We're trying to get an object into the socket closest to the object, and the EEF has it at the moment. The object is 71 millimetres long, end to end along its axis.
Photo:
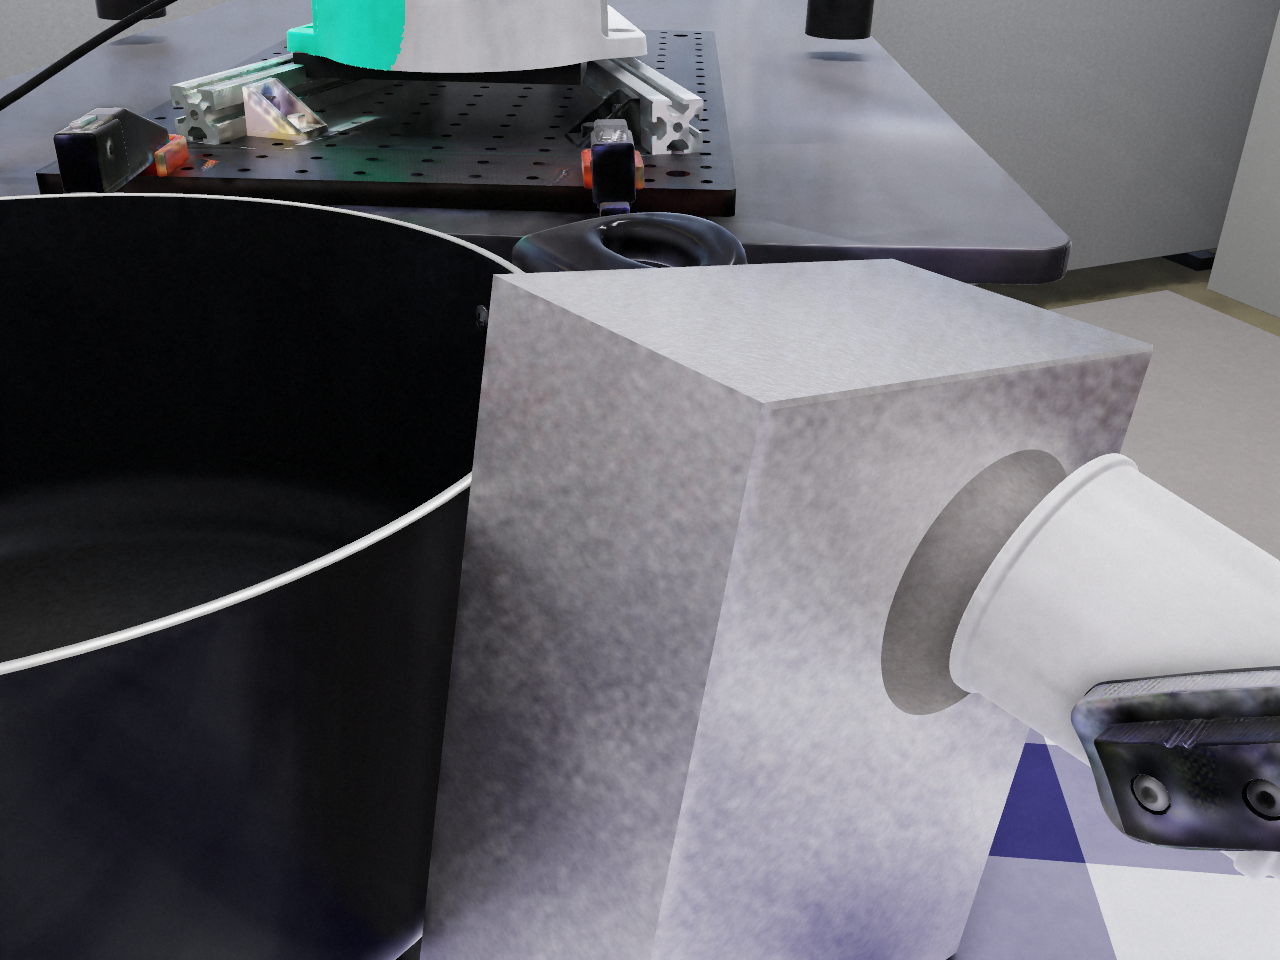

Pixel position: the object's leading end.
(1041, 571)
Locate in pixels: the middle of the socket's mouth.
(981, 585)
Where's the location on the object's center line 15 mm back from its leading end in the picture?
(1123, 626)
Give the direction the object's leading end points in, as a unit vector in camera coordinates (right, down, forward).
[-0.66, -0.51, 0.55]
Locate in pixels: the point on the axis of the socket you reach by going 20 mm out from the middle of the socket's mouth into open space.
(1093, 644)
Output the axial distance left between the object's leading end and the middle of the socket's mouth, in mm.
5
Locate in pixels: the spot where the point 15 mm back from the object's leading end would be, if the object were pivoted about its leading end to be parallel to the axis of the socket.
(1126, 614)
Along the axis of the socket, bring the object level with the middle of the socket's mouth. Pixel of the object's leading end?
(1013, 558)
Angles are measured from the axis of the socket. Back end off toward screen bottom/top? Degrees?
Toward screen bottom, 7°
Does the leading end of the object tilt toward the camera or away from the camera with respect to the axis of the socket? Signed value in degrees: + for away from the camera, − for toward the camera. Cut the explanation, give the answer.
-7
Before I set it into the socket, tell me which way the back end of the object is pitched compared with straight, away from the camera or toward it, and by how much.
Away from the camera by 7°
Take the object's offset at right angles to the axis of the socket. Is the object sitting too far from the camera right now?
Yes
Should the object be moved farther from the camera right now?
No
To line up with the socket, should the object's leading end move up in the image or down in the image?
Down
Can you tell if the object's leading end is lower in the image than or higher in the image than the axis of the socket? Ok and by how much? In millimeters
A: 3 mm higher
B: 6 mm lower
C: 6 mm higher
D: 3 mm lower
C
